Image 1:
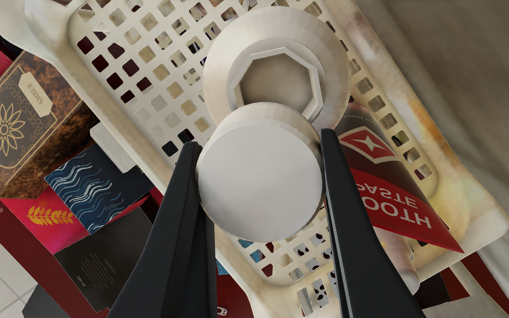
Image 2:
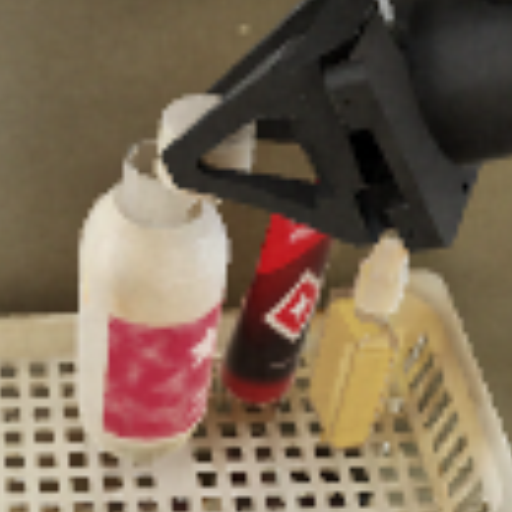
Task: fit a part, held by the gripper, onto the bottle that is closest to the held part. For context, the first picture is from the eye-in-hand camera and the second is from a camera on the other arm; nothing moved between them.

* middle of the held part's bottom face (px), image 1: [265, 159]
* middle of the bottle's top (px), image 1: [275, 96]
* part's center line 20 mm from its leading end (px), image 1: [260, 182]
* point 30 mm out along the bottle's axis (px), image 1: [275, 113]
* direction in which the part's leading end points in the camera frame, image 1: [0.09, -0.29, 0.95]
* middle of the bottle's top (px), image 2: [162, 160]
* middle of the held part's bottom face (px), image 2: [203, 170]
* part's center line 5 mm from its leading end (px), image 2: [204, 159]
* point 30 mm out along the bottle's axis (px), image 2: [168, 92]
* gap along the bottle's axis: 5 mm
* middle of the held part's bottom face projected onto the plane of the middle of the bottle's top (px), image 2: [202, 181]
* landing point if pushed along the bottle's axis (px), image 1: [265, 154]

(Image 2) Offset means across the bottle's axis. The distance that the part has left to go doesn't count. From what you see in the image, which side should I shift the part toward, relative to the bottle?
The left

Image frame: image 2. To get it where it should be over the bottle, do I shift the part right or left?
left

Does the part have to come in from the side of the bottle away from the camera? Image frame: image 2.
No

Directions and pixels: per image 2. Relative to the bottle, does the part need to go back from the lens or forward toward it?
Back from the lens, 10 mm.

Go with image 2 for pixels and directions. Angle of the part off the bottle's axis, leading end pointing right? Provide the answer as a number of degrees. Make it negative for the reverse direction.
-0.4

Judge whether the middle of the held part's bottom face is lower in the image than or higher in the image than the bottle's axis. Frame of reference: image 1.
lower

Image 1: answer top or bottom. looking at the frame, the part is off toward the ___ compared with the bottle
bottom
